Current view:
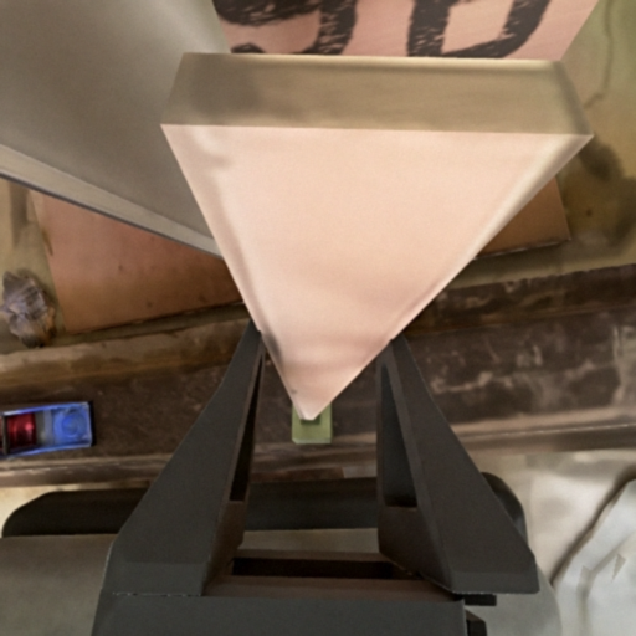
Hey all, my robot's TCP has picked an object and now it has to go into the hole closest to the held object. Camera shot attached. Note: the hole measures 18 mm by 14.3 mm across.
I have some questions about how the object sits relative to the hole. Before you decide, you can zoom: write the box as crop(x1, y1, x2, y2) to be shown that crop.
crop(250, 360, 380, 490)
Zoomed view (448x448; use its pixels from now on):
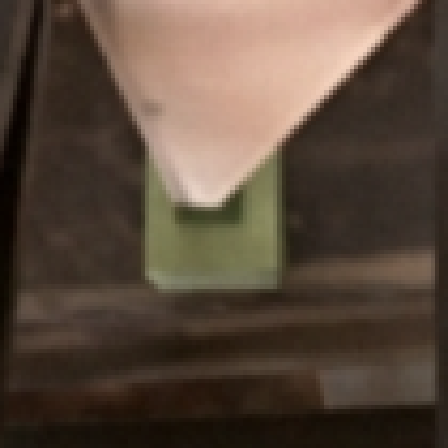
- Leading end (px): (198, 159)
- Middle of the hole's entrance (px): (208, 179)
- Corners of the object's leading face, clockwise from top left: (178, 114), (222, 116), (219, 205), (173, 203)
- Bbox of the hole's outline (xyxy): [174, 136, 242, 224]
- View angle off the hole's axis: 9°
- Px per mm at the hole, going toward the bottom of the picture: 4.8

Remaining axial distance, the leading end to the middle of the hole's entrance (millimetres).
Unclear from nearly end-on: roughly 8 to 37 mm. A side view would help.
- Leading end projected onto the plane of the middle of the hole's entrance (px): (204, 181)

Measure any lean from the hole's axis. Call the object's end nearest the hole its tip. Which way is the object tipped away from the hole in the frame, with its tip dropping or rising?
dropping

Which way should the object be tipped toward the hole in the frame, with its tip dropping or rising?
rising

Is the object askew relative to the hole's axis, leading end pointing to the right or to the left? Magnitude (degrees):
5° left

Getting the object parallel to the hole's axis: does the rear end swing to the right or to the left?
Left
